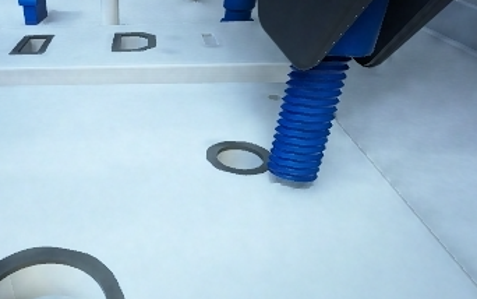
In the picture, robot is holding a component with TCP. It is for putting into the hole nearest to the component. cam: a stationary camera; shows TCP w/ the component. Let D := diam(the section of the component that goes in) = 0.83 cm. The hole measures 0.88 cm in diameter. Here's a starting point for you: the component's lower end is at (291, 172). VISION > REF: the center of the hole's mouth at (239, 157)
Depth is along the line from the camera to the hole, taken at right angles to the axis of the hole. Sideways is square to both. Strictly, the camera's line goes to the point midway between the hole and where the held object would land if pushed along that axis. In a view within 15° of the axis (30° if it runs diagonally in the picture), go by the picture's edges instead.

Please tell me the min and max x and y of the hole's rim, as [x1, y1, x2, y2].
[216, 145, 263, 169]
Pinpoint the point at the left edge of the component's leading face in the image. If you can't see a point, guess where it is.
(265, 167)
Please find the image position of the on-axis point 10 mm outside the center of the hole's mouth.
(248, 109)
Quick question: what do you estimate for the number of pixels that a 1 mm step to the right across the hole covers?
5.4
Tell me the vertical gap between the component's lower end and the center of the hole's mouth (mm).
1.7
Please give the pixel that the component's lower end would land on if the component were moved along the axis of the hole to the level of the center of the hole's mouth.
(288, 180)
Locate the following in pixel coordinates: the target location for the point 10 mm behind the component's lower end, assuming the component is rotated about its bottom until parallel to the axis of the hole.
(305, 120)
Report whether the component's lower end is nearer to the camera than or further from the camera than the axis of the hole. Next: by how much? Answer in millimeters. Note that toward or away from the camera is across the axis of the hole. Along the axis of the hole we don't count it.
5.2 mm nearer
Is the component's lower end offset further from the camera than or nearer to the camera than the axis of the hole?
nearer
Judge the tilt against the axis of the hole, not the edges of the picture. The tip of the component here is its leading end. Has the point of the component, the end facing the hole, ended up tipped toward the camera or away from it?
Toward the camera
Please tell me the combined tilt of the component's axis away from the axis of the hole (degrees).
12.2
